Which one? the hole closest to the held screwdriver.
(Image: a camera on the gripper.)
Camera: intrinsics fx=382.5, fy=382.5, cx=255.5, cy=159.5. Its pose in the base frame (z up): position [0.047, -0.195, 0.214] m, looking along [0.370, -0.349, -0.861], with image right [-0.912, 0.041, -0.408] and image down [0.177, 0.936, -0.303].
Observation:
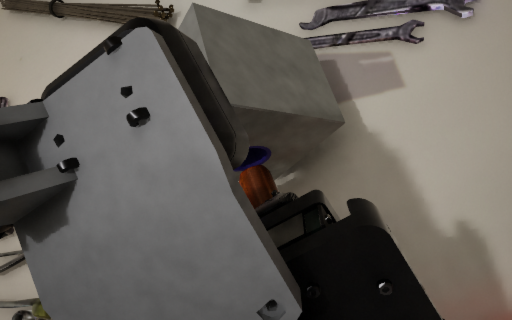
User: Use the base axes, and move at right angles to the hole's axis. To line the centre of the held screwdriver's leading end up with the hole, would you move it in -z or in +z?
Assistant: +z
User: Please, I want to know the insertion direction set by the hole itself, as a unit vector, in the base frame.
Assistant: [0.24, -0.97, 0.00]
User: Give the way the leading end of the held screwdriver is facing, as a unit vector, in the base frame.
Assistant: [0.34, -0.94, 0.04]
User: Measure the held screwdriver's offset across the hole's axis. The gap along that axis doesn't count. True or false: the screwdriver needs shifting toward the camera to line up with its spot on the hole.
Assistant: True
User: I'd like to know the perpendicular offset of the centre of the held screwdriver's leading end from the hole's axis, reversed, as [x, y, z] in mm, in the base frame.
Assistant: [-0.2, -0.1, 4.4]
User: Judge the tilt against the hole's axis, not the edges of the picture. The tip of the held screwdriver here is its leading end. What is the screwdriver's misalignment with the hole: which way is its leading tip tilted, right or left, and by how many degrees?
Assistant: Left, 6.6 degrees
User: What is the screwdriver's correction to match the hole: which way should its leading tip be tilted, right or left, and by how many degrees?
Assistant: Right, 6.6 degrees
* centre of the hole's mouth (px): [246, 159]
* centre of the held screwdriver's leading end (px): [252, 172]
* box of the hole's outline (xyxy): [224, 147, 267, 169]
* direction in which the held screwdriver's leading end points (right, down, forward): [-0.36, -0.83, 0.42]
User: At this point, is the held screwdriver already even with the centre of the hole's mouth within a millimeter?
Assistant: no
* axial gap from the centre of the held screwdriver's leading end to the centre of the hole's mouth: 6.2 mm
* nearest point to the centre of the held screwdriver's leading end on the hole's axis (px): [249, 169]
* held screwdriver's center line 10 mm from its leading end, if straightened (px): [257, 189]
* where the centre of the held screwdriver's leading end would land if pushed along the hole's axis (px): [249, 162]
